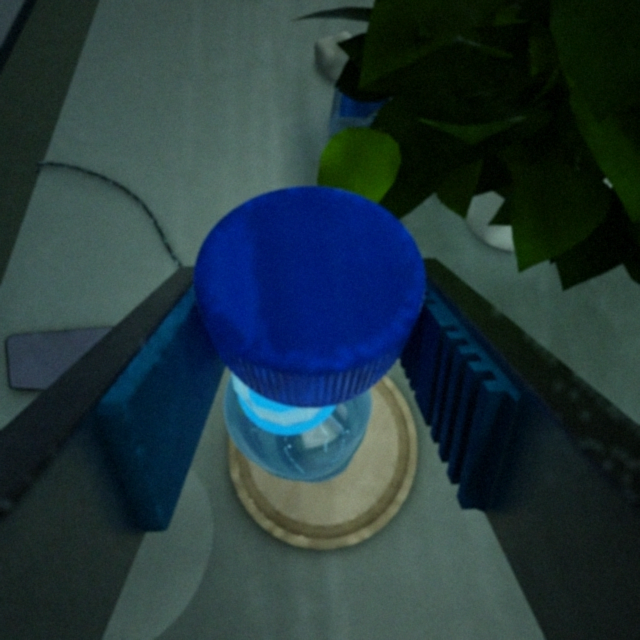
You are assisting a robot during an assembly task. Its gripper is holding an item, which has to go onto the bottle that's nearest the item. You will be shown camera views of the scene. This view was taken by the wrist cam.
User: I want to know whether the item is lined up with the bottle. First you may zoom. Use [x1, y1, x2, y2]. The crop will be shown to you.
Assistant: [150, 220, 500, 570]
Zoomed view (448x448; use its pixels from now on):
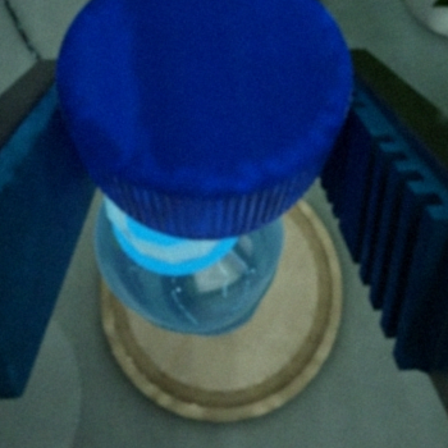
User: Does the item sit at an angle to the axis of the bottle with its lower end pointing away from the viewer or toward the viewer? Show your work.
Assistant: If it were straight, the item would be seen about 26° from end-on
It's seen about 30° from end-on
Its back end leans 30 - 26 = 4° away from the viewer, so its lower end points toward the viewer
So: toward
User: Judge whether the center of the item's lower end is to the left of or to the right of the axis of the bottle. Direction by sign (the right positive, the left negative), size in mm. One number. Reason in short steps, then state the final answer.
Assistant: Lower end at (205, 127), bottle at (169, 183)
Gap along the axis ≈ 44.1 mm
Pushed straight on, it lands at (217, 199)
Its miss has a component of 40.5 px to the right
Scale that way ≈ 3.8 px/mm
Offset = 40.5 / 3.8 = 10.7 mm
So: 10.7
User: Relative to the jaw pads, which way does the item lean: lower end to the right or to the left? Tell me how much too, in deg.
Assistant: left, 1 degree
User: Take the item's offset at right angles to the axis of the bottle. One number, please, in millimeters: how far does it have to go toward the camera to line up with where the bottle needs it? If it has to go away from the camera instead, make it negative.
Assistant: -8.3 mm
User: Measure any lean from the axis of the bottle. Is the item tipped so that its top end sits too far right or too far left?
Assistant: right
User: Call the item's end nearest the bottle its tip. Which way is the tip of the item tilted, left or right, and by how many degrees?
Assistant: Left, 5 degrees
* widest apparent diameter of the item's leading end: 235 px
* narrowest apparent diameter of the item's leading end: 203 px
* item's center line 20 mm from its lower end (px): (205, 54)
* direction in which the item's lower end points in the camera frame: [-0.02, 0.50, 0.87]
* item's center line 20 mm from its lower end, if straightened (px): (194, 64)
